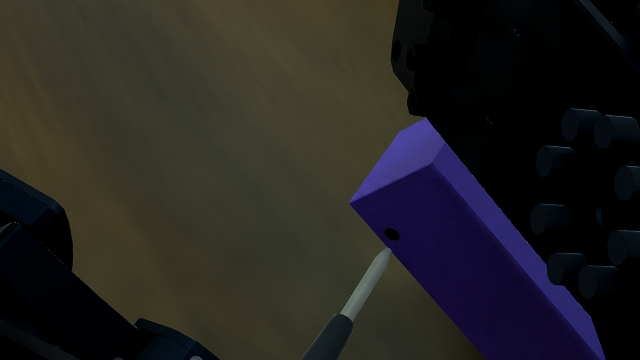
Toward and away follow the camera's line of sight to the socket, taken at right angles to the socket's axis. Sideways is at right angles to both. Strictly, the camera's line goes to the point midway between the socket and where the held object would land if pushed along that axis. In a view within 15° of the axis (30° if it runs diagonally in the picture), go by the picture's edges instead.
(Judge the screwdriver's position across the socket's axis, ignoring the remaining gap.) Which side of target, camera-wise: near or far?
Near.
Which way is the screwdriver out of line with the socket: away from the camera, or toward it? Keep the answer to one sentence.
It is out of line toward the camera.
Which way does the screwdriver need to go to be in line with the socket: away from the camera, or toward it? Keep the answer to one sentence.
It needs to go away from the camera.
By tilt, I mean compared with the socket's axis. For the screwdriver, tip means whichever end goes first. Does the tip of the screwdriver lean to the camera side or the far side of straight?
It leans to the camera side, by 2°.
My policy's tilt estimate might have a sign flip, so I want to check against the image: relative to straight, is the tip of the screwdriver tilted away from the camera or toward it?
The tip is tilted toward the camera.
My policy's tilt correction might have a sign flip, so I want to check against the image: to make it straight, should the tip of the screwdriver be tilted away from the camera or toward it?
The tip should be tilted away from the camera.
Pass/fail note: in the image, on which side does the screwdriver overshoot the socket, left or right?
Right
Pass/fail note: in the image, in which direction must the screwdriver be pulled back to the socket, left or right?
Left
